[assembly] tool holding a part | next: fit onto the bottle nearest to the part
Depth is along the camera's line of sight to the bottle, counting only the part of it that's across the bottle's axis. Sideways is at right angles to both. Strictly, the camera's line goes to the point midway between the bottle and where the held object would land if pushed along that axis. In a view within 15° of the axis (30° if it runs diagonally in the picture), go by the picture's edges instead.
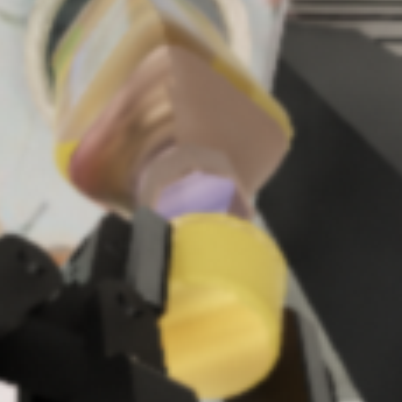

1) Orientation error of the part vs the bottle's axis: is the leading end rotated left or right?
right
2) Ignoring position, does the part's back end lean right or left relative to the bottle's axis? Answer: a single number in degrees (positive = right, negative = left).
-15
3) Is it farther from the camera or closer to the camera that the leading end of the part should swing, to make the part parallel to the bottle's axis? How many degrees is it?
7 deg farther
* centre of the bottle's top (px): x=199, y=218
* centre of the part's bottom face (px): x=208, y=278
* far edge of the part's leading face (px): x=231, y=336
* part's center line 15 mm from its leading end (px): x=202, y=322
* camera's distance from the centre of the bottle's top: 23.5 cm
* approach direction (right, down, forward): [-0.01, -0.48, 0.88]
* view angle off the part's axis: 36 deg
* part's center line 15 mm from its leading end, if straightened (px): x=219, y=309
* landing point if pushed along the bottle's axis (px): x=187, y=219
